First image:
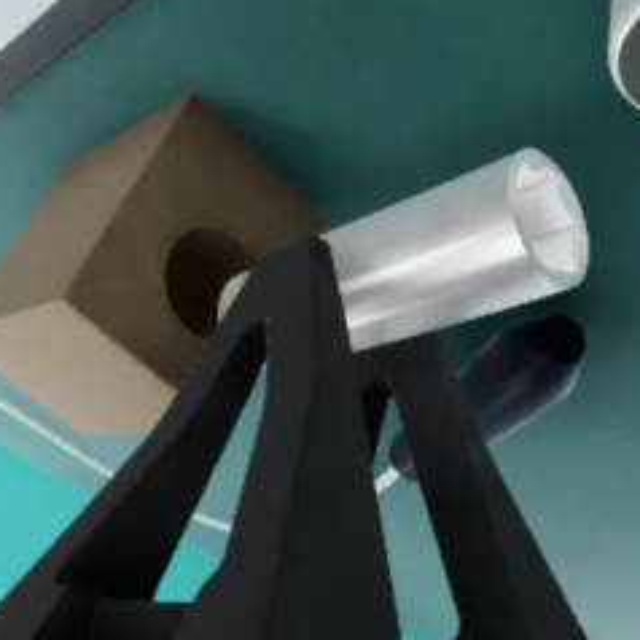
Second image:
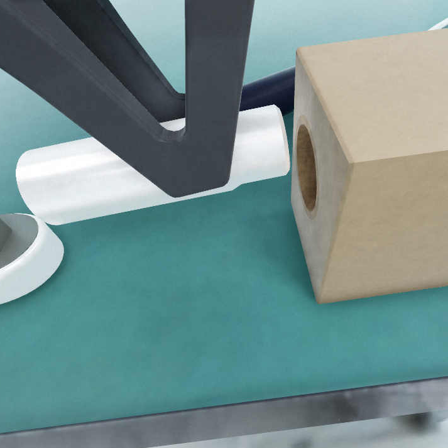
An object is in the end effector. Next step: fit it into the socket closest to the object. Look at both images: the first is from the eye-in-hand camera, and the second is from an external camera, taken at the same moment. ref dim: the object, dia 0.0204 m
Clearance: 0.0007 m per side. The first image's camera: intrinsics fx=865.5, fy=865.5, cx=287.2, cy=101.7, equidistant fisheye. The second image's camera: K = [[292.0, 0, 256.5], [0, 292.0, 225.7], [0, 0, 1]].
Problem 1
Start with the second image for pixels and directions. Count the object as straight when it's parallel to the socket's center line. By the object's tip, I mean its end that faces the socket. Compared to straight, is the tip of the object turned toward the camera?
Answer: Yes
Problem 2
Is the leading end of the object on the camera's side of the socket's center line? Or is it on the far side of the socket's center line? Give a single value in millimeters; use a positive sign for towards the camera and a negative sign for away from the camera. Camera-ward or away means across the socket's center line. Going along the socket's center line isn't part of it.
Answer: -4.8
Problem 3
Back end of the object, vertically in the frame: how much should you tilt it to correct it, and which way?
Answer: 3.7°, up
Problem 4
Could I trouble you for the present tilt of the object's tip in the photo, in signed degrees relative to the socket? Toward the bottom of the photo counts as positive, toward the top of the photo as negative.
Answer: -3.7°
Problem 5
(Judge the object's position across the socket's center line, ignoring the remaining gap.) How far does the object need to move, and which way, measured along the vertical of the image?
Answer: 7.9 mm toward the bottom
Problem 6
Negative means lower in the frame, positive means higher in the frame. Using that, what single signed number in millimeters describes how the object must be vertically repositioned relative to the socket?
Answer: -7.9 mm
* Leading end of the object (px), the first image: (253, 321)
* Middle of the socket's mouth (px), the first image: (213, 283)
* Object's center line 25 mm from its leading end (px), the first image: (350, 289)
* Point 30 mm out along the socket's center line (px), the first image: (324, 251)
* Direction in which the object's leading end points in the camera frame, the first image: [-0.66, 0.38, 0.64]
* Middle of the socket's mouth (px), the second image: (305, 169)
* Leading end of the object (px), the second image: (283, 140)
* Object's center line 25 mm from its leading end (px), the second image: (190, 159)
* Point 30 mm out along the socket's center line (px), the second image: (187, 185)
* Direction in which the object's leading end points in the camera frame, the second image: [0.98, -0.19, -0.03]
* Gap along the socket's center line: 4.1 mm
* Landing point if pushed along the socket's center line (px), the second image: (298, 138)
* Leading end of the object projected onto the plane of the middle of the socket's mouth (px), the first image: (240, 324)
